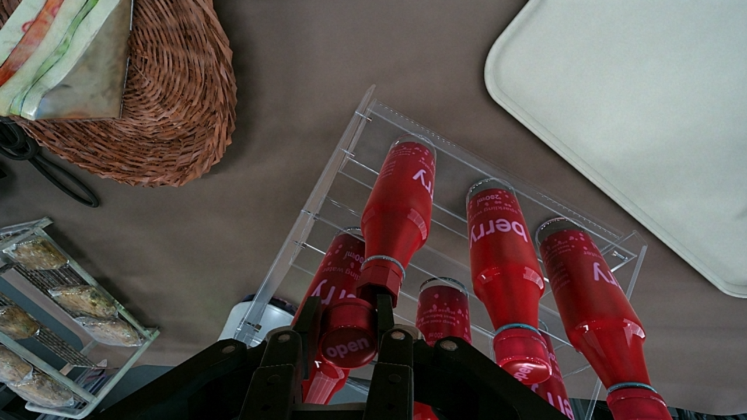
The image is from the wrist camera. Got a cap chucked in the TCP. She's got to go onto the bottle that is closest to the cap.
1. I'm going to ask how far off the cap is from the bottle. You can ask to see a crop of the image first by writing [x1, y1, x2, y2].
[300, 240, 420, 360]
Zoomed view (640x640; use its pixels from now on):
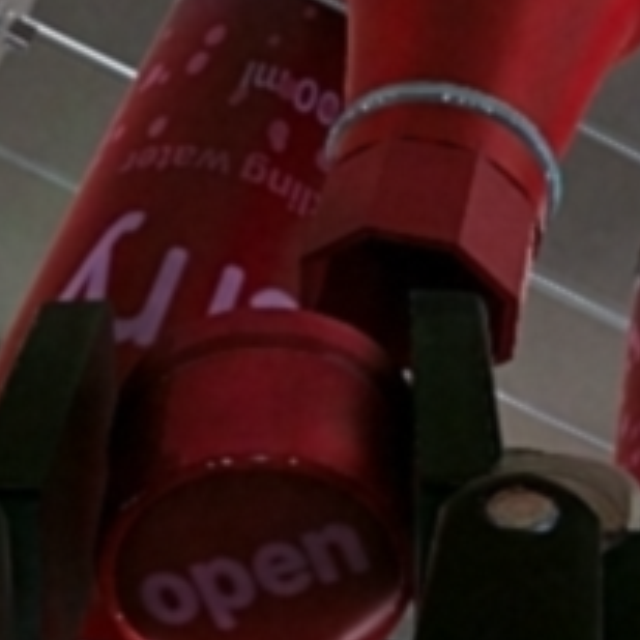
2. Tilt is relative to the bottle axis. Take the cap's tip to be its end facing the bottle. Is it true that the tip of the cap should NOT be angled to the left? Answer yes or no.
yes
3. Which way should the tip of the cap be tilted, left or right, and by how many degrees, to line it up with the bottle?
Right, 10 degrees
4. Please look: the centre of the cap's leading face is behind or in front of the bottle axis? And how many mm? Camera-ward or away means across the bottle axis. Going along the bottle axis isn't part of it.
Behind, 3.4 mm
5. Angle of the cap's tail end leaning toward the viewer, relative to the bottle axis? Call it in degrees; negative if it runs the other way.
15
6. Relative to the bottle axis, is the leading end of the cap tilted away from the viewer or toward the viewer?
Away
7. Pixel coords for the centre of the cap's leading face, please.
(267, 431)
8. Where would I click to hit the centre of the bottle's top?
(406, 308)
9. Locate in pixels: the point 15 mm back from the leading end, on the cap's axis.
(258, 556)
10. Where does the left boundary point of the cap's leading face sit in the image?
(114, 405)
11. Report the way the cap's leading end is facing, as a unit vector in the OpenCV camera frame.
[-0.02, -0.37, 0.93]
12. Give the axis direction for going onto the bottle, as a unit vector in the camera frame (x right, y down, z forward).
[0.21, -0.56, 0.80]
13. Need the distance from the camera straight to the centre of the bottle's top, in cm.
16.8 cm
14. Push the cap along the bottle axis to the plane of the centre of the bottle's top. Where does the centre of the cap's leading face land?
(308, 301)
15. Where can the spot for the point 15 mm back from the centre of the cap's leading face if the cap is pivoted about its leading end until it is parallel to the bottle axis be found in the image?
(220, 578)
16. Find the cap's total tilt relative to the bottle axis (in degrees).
19 degrees
